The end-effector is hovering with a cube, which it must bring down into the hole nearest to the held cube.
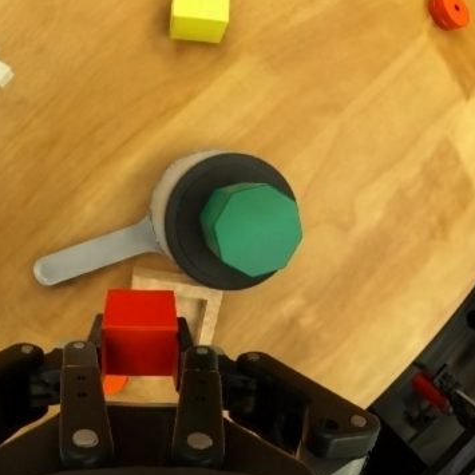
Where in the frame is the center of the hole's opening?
(173, 320)
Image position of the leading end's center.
(140, 312)
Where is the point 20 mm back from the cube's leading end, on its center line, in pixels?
(140, 336)
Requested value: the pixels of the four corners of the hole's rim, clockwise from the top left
(147, 290), (208, 299), (197, 348), (139, 340)
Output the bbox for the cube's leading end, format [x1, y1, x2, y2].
[107, 287, 174, 335]
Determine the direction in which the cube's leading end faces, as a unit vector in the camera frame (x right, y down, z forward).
[-0.10, -0.44, 0.89]
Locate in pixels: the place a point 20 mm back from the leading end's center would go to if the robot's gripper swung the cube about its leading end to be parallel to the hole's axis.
(140, 327)
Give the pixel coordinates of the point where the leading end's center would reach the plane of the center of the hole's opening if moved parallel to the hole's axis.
(141, 289)
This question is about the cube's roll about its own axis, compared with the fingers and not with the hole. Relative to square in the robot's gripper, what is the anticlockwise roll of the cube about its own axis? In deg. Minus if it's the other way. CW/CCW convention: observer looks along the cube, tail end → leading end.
+1.8
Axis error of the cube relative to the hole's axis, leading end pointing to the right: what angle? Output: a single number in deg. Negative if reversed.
+1.8
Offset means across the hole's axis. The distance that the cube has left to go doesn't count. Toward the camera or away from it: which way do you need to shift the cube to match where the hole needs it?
Away
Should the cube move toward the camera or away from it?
away
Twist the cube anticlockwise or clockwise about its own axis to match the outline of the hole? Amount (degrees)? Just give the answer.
7.7° clockwise
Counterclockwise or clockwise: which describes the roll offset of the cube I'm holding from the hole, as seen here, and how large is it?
Counterclockwise, 7.7°.
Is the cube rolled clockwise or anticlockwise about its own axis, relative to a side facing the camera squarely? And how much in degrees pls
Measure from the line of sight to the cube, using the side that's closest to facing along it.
0.3° anticlockwise
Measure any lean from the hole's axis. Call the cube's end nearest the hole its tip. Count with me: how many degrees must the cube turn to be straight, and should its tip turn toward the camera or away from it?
12.5 degrees, away from the camera.
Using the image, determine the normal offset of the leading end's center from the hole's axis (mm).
29
